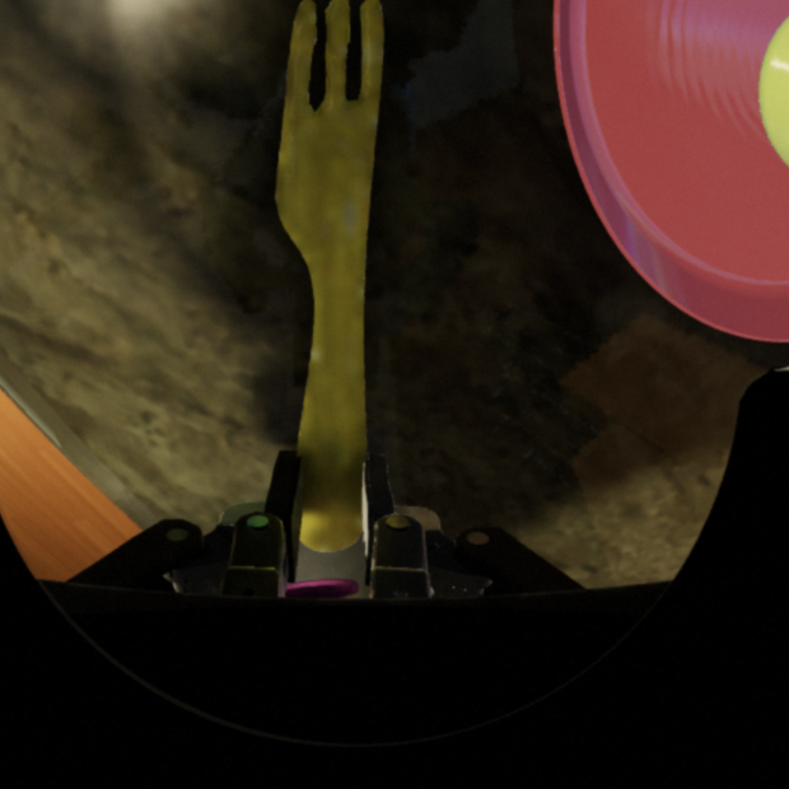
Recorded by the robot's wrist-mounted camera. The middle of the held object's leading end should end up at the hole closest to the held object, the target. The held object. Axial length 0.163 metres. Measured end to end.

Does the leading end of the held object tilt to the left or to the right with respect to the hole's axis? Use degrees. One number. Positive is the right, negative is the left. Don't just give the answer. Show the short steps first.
Leading end at [329, 550]
50 mm back along its center line: [327, 425]
If it were straight, that would be at [308, 435]
The difference has a component of 20.8 px to the right
At about 3.59 px/mm, that's 20.8 / 3.59 = 5.8 mm
Its back end leans asin(5.8 / 50) = 7° that way, so its leading end points to the left
Final answer: -7
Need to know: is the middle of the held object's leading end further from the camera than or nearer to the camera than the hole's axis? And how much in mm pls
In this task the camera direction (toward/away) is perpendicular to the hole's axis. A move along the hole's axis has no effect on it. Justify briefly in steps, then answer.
Leading end at [329, 550], hole at [312, 591]
Gap along the axis ≈ 15.7 mm
Pushed straight in, it lands at [335, 578]
Its miss has a component of 8.4 px further from the camera
Scale that way ≈ 2.31 px/mm
Offset = 8.4 / 2.31 = 3.6 mm
Final answer: further, 3.6 mm
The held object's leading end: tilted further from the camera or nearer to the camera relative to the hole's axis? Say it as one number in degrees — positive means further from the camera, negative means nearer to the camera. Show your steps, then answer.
Leading end at [329, 550]
50 mm back along its center line: [327, 425]
If it were straight, that would be at [308, 435]
The difference has a component of 7.5 px further from the camera
At about 2.29 px/mm, that's 7.5 / 2.29 = 3.3 mm
Its back end leans asin(3.3 / 50) = 4° that way, so its leading end points nearer to the camera
Final answer: -4
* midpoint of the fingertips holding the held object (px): [330, 482]
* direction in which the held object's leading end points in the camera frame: [-0.05, 0.87, 0.49]
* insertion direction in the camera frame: [0.04, 0.82, 0.57]
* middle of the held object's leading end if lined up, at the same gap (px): [305, 564]
